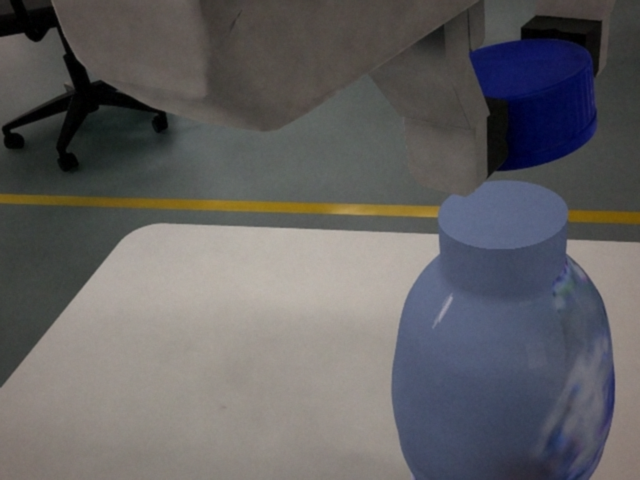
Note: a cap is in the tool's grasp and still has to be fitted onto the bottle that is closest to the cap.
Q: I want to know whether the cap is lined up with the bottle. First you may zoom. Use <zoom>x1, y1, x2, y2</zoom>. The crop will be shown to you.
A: <zoom>360, 70, 640, 350</zoom>
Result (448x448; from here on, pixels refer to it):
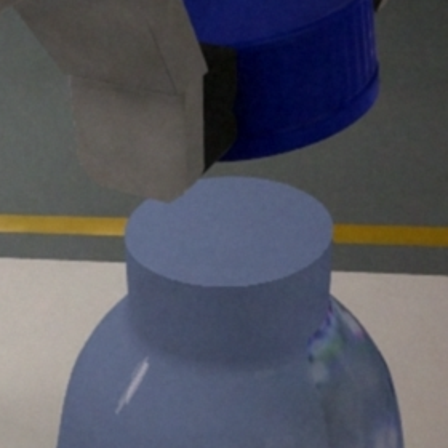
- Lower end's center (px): (244, 101)
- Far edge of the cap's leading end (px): (244, 51)
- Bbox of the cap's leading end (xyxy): [118, 47, 379, 163]
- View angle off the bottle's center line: 56°
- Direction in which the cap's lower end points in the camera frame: [0.25, 0.82, 0.51]
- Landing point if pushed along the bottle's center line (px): (242, 223)

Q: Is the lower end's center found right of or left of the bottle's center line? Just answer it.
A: Right

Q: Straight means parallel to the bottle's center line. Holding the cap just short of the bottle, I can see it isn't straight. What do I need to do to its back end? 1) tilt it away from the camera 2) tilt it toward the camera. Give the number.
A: 2

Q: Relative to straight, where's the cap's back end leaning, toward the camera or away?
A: It's leaning away from the camera.

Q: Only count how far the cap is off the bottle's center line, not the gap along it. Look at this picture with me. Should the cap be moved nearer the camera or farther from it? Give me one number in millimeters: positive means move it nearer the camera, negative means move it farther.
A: +1 mm

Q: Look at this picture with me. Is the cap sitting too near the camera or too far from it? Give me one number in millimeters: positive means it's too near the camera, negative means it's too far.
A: -1 mm
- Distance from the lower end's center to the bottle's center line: 3 mm
